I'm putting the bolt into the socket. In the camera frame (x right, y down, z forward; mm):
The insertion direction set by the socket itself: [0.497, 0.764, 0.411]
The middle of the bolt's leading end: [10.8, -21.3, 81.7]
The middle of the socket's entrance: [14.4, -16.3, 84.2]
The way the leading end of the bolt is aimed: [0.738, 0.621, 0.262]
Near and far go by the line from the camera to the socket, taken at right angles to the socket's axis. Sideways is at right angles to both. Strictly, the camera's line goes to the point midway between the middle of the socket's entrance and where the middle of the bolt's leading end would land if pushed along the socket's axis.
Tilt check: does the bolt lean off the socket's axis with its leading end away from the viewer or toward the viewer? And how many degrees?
toward, 4°

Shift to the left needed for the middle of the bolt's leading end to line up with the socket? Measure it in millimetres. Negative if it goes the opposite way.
0

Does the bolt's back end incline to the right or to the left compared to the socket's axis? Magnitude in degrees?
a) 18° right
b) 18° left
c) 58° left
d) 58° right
b
